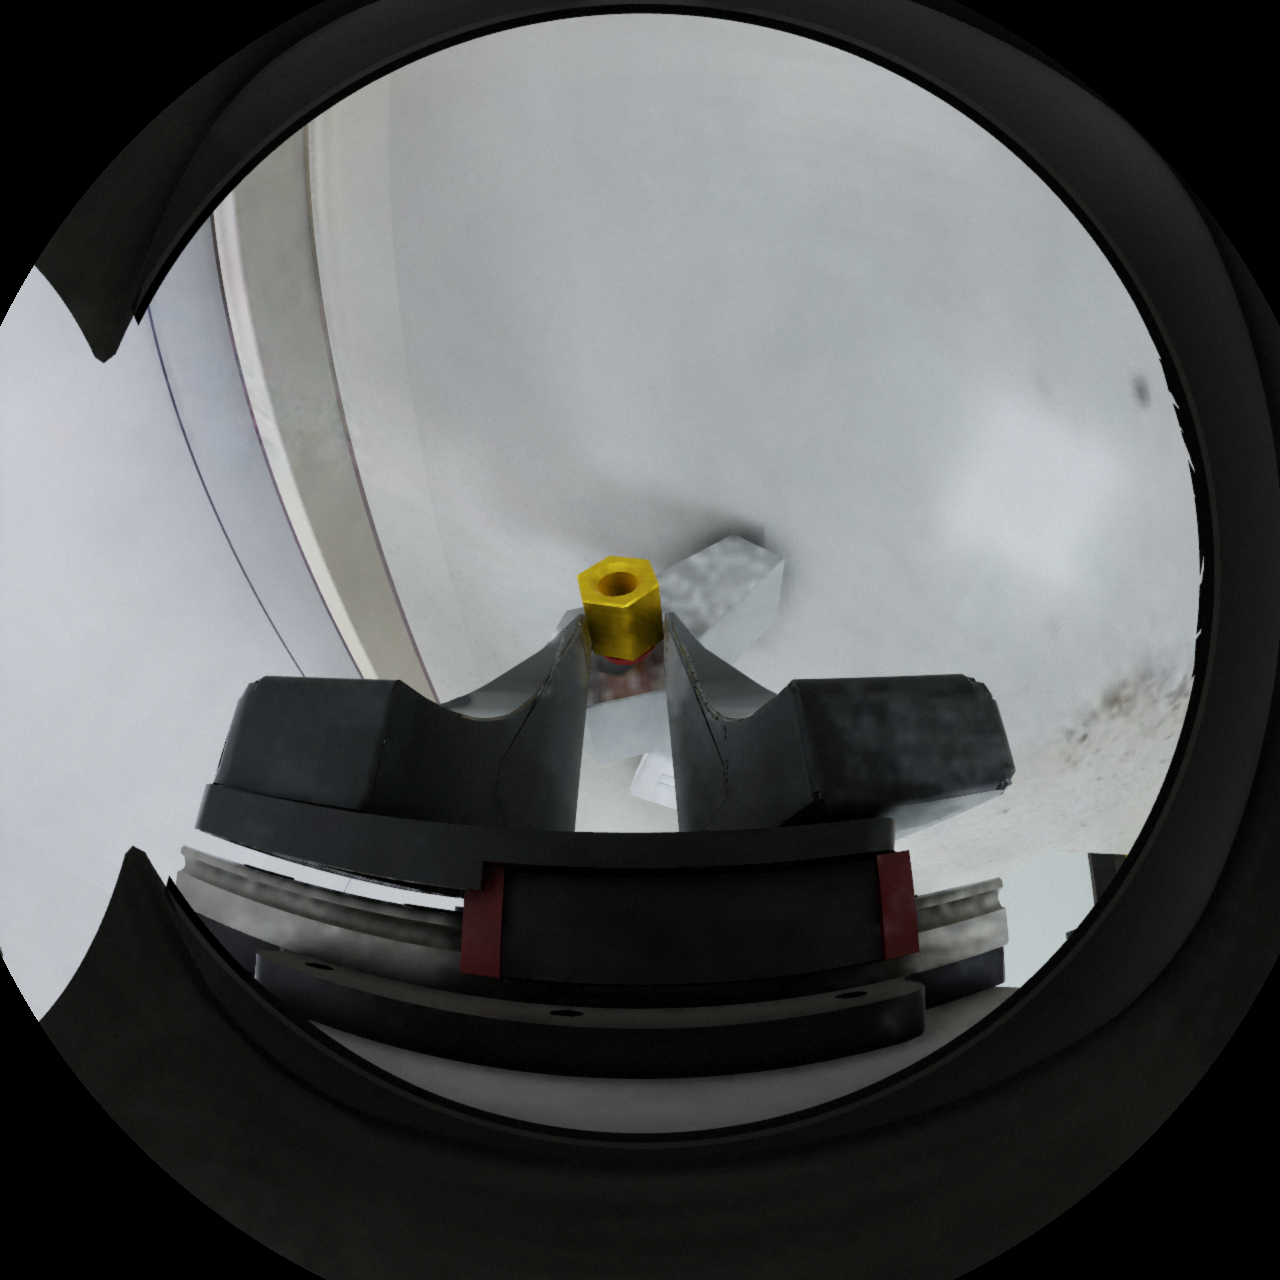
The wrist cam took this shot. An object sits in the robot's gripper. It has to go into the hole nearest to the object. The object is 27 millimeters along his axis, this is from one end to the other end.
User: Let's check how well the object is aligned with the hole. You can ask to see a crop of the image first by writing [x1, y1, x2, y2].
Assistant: [510, 550, 710, 750]
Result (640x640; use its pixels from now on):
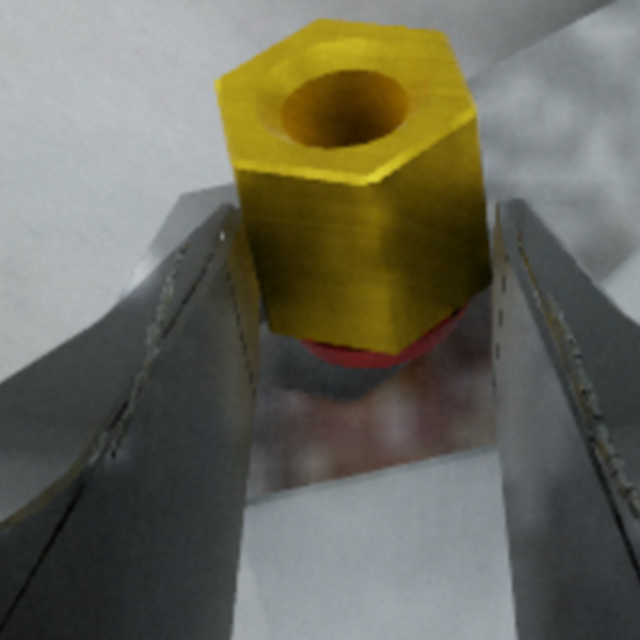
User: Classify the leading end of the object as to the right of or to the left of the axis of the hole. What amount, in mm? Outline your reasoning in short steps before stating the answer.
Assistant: Leading end at [375, 302], hole at [328, 306]
Gap along the axis ≈ 2.8 mm
Pushed straight in, it lands at [378, 321]
Its miss has a component of 46.8 px right
Scale that way ≈ 9.75 px/mm
Offset = 46.8 / 9.75 = 4.8 mm
So: 4.8 mm right
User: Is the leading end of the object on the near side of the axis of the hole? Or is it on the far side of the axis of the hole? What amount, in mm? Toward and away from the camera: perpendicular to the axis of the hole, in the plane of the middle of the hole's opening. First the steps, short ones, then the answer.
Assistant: Leading end at [375, 302], hole at [328, 306]
Gap along the axis ≈ 2.8 mm
Pushed straight in, it lands at [378, 321]
Its miss has a component of 23.4 px to the near side
Scale that way ≈ 6.93 px/mm
Offset = 23.4 / 6.93 = 3.4 mm
So: 3.4 mm to the near side
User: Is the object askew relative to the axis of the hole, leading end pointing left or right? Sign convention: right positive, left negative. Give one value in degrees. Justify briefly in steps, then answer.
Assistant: Leading end at [375, 302]
20 mm back along its center line: [351, 151]
If it were straight, that would be at [354, 150]
The difference has a component of 2.9 px left
At about 10.88 px/mm, that's 2.9 / 10.88 = 0.3 mm
Its back end leans asin(0.3 / 20) = 1° that way, so its leading end points right
So: +1
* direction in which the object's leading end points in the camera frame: [0.10, 0.70, 0.71]
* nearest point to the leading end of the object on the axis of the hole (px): [325, 287]
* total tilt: 1 degree
